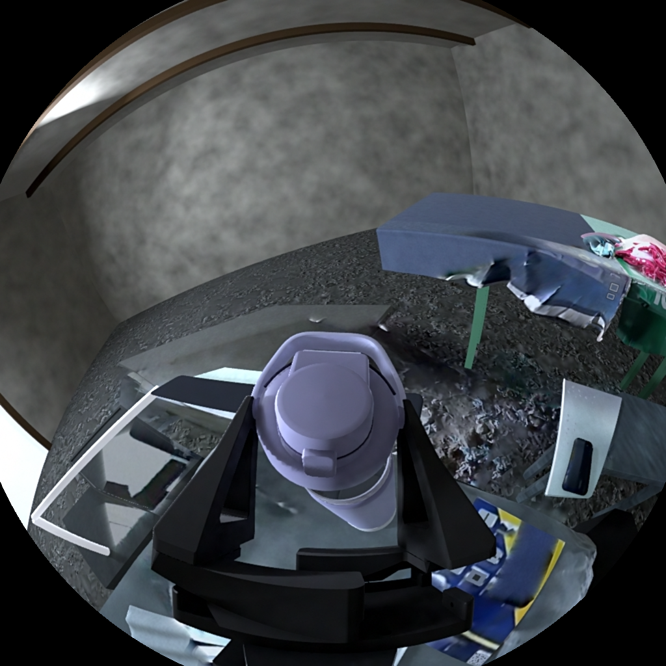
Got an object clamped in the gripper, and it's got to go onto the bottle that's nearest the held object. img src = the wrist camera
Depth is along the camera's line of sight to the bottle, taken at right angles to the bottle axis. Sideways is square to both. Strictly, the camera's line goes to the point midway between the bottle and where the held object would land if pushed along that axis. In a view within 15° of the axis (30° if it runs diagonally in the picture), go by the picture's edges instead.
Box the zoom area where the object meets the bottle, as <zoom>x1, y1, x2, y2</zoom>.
<zoom>210, 350, 400, 540</zoom>
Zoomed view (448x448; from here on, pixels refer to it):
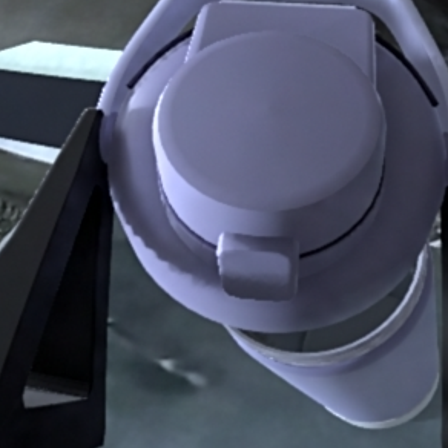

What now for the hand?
Tilt the object's rear end 12° to the left and 5° away from the viewer, pivoting on its lower end. Shift the object 1 mm to the left. Then guide it straight on.

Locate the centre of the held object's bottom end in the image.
[278, 184]

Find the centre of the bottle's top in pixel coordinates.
[309, 249]

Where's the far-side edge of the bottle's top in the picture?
[265, 166]

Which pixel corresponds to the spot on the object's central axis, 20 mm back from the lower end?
[277, 136]

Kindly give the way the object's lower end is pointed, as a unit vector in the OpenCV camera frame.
[0.00, 0.77, 0.64]

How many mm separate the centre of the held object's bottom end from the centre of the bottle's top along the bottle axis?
40 mm

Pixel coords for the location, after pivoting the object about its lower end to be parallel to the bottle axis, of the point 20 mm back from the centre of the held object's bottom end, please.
[254, 137]

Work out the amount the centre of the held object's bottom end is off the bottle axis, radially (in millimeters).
1
